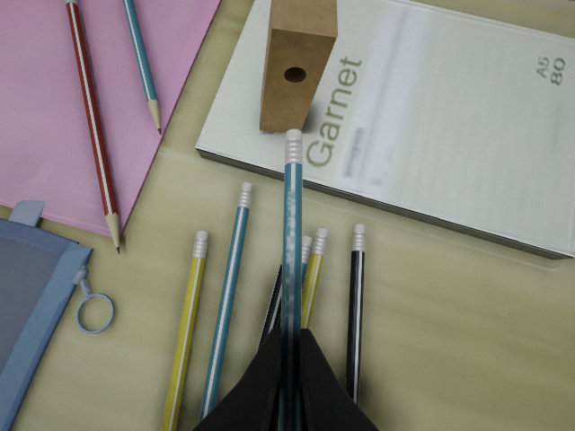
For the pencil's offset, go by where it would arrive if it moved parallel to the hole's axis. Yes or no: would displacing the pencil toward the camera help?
Yes
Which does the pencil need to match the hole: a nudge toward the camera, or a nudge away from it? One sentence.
It needs a nudge toward the camera.
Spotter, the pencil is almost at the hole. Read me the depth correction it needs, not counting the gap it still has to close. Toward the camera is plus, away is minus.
+6.6 mm
